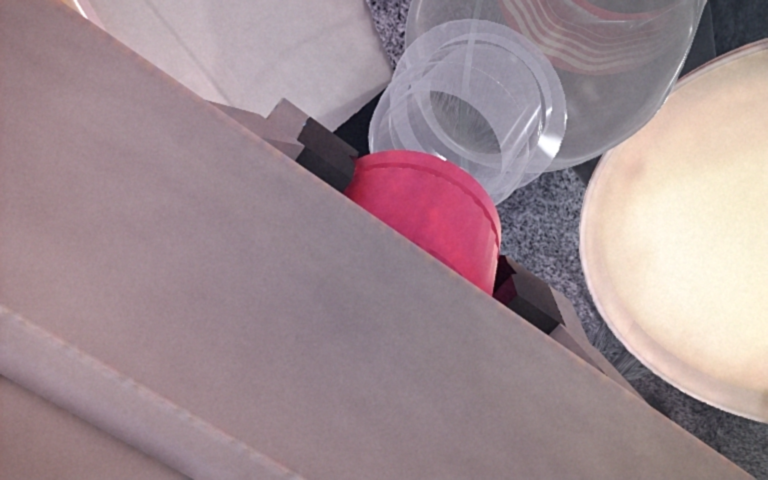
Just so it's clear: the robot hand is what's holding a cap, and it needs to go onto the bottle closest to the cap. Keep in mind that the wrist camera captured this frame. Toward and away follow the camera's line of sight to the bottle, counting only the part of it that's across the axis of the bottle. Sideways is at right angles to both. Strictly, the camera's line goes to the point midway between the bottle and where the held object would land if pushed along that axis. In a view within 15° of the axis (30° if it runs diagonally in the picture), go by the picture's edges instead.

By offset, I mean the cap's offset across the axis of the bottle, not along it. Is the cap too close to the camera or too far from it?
Too far
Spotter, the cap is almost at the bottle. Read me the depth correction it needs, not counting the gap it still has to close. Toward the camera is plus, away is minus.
+13 mm
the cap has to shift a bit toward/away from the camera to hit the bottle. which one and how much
toward, 13 mm
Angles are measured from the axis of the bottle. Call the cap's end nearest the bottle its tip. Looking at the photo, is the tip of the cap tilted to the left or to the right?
To the left.
